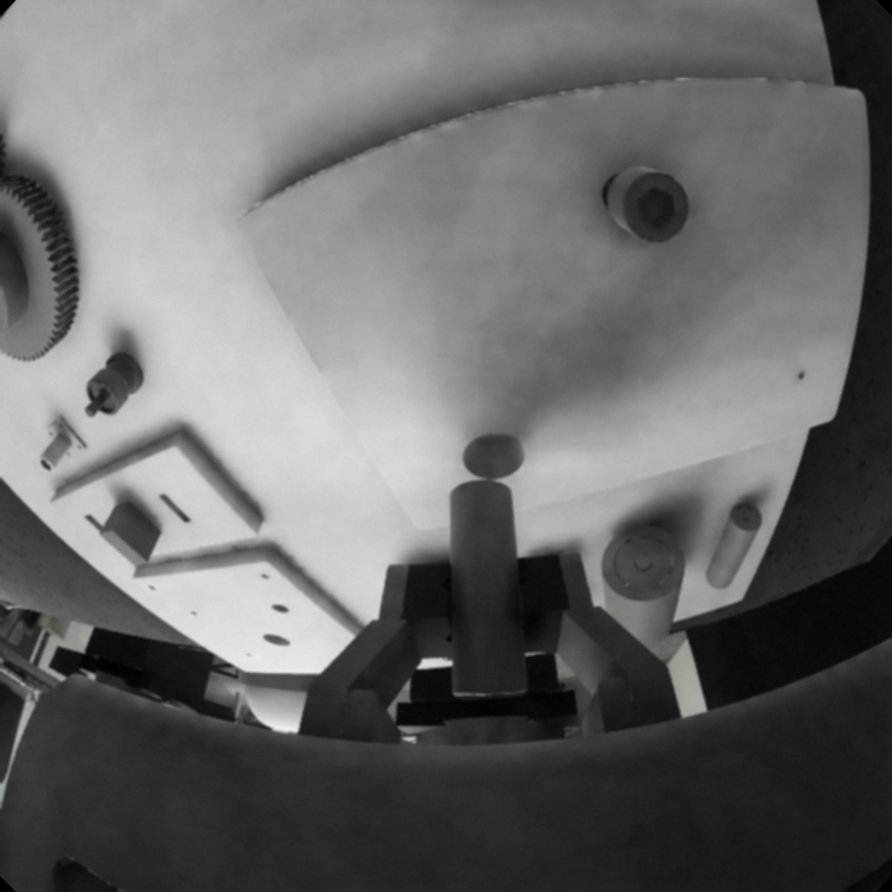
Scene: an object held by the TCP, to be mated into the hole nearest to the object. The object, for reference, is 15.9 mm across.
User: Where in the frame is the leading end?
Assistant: (480, 494)

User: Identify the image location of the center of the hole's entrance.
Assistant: (494, 457)

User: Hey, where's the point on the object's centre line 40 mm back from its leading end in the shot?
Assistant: (488, 653)

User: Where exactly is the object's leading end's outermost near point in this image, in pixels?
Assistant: (478, 478)

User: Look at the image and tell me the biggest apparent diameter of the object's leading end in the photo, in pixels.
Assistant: 62 px

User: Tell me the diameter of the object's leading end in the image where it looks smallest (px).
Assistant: 29 px

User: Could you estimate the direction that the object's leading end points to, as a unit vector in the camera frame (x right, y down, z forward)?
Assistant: [-0.01, -0.83, 0.56]

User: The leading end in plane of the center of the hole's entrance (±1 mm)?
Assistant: no

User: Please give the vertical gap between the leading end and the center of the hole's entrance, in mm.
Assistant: 11 mm

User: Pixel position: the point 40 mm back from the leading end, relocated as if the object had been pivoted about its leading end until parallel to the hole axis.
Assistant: (489, 642)

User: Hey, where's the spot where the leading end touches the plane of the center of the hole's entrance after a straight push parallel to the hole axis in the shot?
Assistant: (478, 464)

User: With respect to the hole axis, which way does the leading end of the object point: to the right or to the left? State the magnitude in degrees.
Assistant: right, 1°

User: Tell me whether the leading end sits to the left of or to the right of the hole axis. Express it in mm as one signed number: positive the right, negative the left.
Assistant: -4

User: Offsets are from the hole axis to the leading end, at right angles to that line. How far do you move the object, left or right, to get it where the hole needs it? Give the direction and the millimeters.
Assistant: 4 mm right

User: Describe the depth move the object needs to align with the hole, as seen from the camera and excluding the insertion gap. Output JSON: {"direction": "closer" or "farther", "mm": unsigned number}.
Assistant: {"direction": "closer", "mm": 2}

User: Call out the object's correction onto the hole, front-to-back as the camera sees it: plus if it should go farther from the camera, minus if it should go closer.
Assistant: -2 mm

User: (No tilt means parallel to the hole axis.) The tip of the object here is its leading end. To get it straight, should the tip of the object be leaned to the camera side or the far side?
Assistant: Lean it 14° to the far side.
